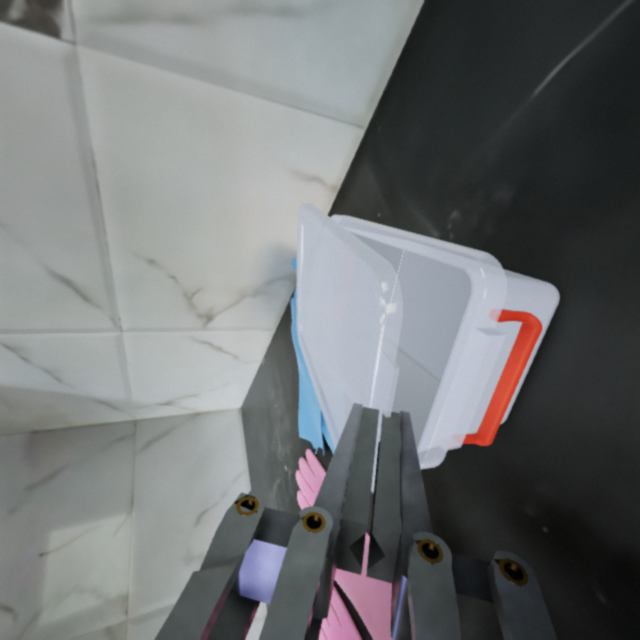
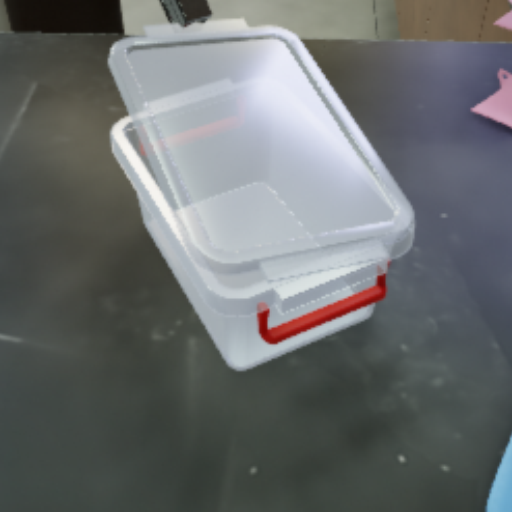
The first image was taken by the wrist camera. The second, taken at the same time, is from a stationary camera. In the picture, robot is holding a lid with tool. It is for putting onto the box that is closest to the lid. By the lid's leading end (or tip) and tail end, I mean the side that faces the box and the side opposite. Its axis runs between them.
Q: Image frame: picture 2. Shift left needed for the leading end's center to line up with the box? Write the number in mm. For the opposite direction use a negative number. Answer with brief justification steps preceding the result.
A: Leading end at [251, 136], box at [250, 170]
Gap along the axis ≈ 26.9 mm
Pushed straight on, it lands at [251, 168]
Its miss has a component of 0.8 px right
Scale that way ≈ 1.5 px/mm
Offset = 0.8 / 1.5 = 0.5 mm
=> +0.5
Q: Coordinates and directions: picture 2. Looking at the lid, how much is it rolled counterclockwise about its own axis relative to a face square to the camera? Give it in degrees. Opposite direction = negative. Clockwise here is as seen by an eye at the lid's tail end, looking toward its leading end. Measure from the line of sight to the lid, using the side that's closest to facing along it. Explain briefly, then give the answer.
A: Across its leading end, its midline runs from [144, 150] to [348, 123]
Square to the camera, that would run from [144, 104] to [359, 168]
So it's rolled about 34° counterclockwise
=> +34
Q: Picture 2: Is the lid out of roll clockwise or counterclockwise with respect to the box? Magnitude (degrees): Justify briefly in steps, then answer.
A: Across its leading end, its midline runs from [144, 150] to [348, 123]
Matched to the box, that would run from [147, 156] to [344, 117]
So it's rolled about 4° clockwise
=> 4° clockwise
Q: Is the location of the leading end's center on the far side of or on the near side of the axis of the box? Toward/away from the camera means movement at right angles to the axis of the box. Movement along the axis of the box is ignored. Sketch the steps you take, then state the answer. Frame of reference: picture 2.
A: Picture 2: leading end at [251, 136], box at [250, 170]
Picture 1: leading end at [331, 321], box at [361, 318]
Let g be the gap along the axis, d the offset away from picture 2's camera, and s the offset to the right in picture 2
s ≈ 0.5 mm
In picture 2 it looks 22.1 mm out along the axis: 0.76 g + 0.65 d = 22.1
In picture 1 it looks 22.0 mm out along the axis: 0.84 g - 0.35 d + 0.41 s = 22.0
Solving: g = 27.0 mm, d = 2.5 mm
=> far side
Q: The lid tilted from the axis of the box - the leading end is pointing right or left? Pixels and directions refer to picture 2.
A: left
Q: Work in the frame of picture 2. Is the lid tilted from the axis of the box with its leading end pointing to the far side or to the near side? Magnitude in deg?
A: 5° to the far side
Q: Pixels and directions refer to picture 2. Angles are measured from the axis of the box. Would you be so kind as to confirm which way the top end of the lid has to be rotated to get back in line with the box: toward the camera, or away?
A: Away
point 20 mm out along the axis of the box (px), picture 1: [338, 318]
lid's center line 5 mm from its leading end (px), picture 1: [324, 321]
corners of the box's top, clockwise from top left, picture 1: [321, 211], [515, 265], [426, 497], [300, 339]
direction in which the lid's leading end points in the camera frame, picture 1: [0.97, -0.07, 0.22]
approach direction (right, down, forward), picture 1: [0.90, 0.00, 0.43]
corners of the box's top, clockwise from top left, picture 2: [98, 115], [267, 65], [438, 237], [227, 322]
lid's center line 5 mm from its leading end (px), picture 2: [253, 130]
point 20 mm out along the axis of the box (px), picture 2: [250, 146]
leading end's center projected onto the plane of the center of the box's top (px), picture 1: [361, 321]
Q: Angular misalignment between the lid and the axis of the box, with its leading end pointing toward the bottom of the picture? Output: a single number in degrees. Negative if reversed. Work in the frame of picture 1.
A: -4
